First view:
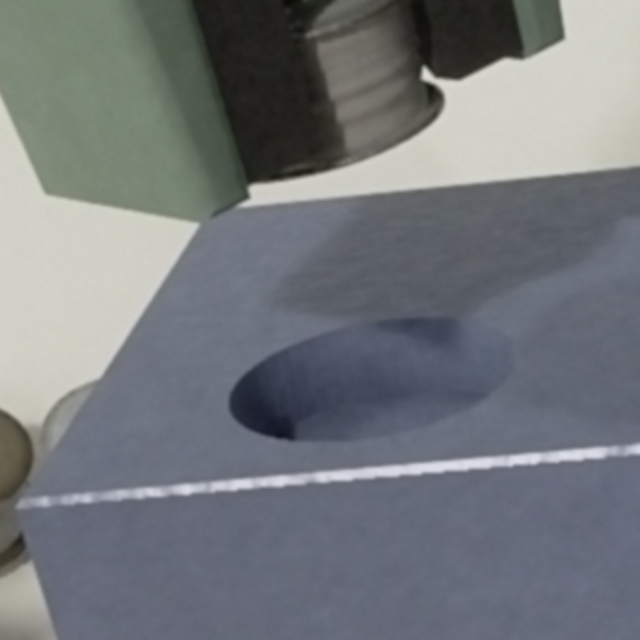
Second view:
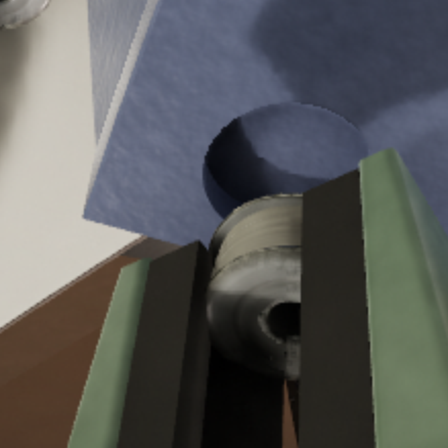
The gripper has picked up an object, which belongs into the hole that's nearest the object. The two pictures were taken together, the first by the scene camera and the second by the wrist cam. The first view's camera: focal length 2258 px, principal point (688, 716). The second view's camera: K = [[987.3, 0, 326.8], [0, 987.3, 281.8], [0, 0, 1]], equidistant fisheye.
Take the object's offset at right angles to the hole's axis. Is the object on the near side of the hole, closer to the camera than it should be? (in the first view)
No
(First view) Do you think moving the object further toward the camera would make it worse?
No
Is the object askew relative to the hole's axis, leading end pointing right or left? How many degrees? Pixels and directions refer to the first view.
4 deg right
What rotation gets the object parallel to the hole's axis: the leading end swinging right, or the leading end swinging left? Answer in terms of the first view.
left
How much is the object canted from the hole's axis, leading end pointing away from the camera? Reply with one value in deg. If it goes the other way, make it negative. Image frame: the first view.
0
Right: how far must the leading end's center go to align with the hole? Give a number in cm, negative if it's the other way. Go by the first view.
+0.04
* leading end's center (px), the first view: (317, 139)
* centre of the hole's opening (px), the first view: (373, 376)
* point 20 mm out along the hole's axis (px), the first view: (324, 150)
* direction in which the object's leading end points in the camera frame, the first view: [0.19, 0.82, 0.54]
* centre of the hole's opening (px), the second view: (288, 175)
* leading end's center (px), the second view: (293, 258)
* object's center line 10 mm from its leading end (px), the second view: (291, 311)
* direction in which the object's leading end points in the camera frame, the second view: [0.00, -0.67, 0.75]
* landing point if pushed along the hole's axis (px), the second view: (287, 165)
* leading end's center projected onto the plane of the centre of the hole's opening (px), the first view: (367, 369)
